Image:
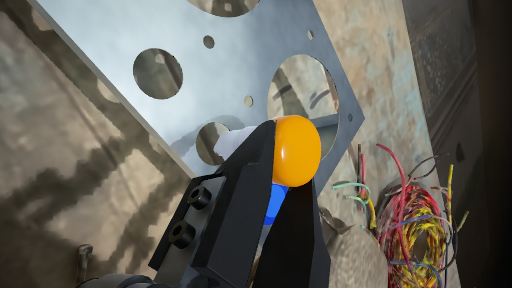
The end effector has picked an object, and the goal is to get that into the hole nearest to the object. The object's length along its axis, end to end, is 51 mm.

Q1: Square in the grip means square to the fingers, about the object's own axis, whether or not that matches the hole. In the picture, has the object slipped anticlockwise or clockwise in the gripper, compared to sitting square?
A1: anticlockwise

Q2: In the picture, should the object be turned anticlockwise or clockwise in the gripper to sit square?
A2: clockwise

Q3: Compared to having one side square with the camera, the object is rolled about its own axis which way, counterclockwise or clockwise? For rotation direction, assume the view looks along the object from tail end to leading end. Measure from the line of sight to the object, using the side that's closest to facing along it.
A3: Clockwise

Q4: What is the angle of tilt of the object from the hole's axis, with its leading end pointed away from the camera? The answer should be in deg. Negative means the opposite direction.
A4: -1.1

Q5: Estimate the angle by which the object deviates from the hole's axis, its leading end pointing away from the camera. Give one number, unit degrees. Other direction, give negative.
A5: -1.1

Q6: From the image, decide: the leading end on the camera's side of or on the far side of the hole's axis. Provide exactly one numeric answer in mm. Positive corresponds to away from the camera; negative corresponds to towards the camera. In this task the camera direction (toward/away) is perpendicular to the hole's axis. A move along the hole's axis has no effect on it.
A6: 6

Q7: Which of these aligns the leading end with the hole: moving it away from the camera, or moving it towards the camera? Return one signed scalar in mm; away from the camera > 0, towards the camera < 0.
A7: -6

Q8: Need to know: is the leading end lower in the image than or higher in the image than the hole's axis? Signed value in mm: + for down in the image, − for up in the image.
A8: 2

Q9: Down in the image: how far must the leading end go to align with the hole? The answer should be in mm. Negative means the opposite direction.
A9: -2

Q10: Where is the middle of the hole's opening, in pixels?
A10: (215, 143)

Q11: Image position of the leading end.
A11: (225, 148)

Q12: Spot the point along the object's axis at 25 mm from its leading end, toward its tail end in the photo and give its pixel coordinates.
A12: (259, 149)

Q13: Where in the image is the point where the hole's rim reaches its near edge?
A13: (195, 142)

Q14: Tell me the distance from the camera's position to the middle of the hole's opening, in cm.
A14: 13.8 cm

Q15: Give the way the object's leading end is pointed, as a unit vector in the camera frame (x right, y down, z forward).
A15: [-0.66, -0.01, 0.75]

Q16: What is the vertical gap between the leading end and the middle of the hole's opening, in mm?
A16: 0

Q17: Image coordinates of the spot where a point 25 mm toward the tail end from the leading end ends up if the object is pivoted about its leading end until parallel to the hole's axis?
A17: (258, 149)
